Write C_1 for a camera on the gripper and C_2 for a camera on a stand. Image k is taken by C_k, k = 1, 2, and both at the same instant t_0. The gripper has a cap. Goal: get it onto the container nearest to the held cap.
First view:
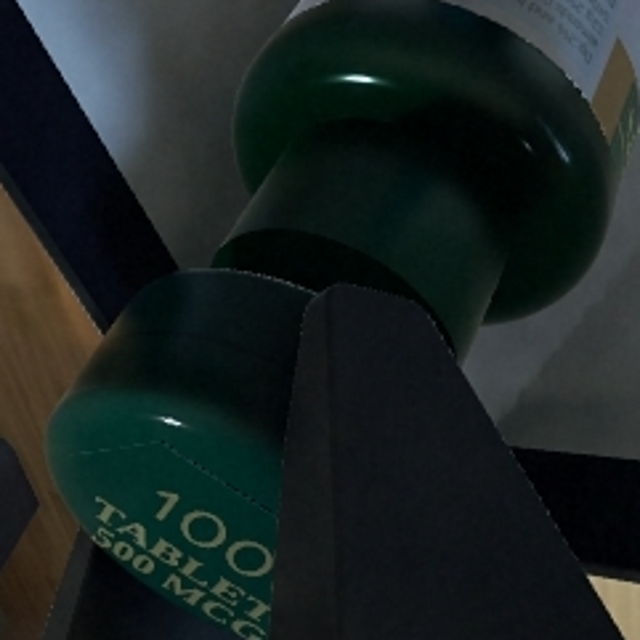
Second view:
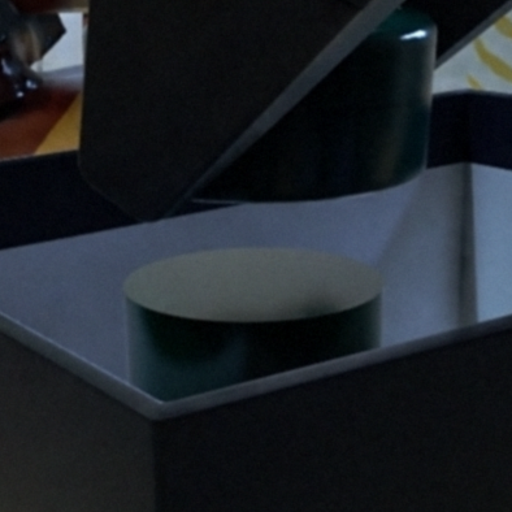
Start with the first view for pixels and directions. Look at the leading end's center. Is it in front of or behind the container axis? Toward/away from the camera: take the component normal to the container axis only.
In front

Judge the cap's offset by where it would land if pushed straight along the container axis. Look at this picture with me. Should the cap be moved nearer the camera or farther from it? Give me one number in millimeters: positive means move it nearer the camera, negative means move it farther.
-3.7 mm

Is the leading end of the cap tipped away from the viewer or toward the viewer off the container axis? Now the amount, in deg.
1 degree away
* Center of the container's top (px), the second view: (252, 281)
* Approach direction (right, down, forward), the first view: [0.44, -0.61, 0.66]
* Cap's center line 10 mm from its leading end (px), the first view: (249, 477)
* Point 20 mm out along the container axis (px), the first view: (251, 470)
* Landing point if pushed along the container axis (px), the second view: (255, 272)
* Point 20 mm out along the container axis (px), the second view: (250, 111)
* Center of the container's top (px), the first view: (328, 328)
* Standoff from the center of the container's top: 0.0127 m
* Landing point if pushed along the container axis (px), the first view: (336, 311)
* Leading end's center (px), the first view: (289, 399)

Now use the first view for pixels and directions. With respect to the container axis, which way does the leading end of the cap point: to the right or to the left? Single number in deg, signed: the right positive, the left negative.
-1
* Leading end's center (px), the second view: (254, 169)
